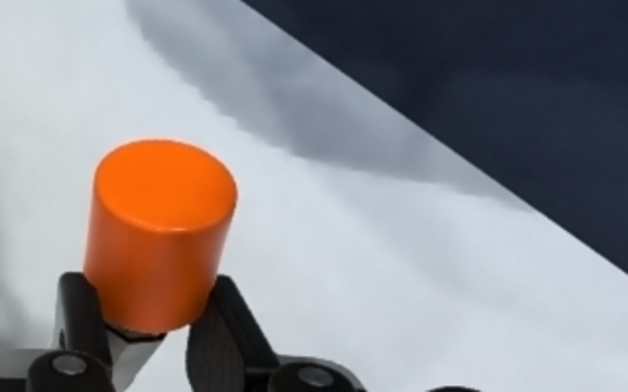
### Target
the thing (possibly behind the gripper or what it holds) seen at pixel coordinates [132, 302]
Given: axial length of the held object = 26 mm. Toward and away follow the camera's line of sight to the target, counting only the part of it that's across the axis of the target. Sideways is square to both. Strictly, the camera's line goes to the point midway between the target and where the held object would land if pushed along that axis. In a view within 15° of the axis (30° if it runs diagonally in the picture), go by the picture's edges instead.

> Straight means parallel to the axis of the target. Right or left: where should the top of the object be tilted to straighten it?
right

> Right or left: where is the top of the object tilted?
left
